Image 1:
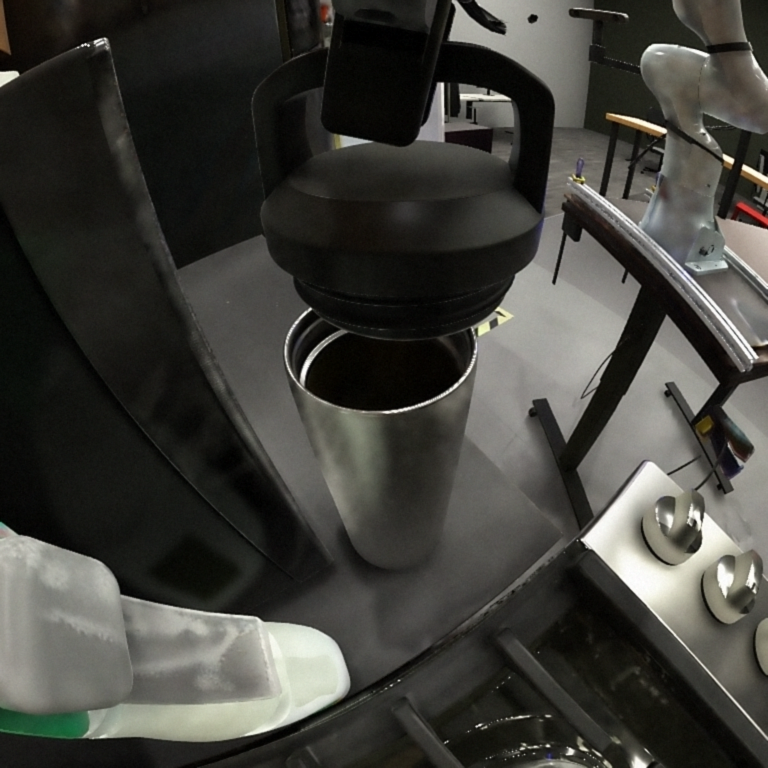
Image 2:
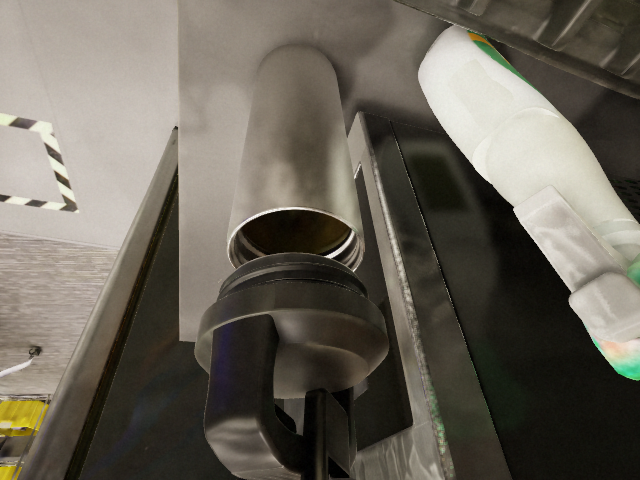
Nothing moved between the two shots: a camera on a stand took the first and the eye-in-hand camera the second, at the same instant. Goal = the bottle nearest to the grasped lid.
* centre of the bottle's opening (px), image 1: (379, 336)
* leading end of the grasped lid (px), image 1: (403, 276)
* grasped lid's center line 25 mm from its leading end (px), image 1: (402, 201)
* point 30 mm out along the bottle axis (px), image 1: (374, 267)
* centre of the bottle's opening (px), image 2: (296, 256)
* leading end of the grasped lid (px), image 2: (294, 293)
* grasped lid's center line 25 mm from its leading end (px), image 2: (293, 346)
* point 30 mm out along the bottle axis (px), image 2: (296, 305)
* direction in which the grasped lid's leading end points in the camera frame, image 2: [-0.05, -0.75, 0.66]
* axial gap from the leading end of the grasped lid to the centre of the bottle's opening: 30.3 mm
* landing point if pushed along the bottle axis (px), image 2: (294, 242)
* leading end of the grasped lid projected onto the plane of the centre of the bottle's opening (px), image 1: (405, 348)
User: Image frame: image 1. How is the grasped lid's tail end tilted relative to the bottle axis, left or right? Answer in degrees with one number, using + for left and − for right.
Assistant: -1
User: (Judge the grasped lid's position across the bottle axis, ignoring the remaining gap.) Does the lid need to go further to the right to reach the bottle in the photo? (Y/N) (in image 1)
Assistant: N
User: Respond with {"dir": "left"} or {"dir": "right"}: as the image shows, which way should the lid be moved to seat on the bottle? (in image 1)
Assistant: {"dir": "left"}
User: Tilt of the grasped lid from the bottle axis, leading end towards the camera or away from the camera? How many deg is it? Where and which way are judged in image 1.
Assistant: 1 degree away
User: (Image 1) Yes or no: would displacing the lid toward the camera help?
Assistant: No
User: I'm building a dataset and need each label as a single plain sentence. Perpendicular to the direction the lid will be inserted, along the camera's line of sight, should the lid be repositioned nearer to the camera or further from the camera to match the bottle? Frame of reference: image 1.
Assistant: It should be repositioned further from the camera.
